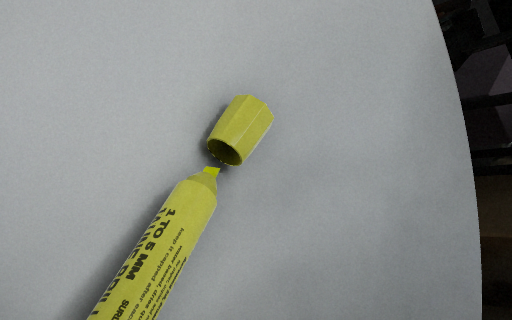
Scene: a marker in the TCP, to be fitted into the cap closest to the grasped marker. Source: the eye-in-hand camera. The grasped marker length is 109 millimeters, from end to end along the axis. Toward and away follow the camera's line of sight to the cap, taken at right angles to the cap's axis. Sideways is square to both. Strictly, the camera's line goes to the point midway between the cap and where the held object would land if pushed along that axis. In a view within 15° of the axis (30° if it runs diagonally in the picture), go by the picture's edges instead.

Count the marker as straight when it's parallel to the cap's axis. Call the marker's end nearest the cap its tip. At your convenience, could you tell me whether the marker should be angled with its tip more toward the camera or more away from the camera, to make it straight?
Toward

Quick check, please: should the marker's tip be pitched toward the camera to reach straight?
Yes

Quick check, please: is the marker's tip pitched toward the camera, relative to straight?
No

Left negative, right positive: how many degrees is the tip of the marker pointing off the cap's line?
-4°

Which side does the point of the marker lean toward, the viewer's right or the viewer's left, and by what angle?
The viewer's left, 4°
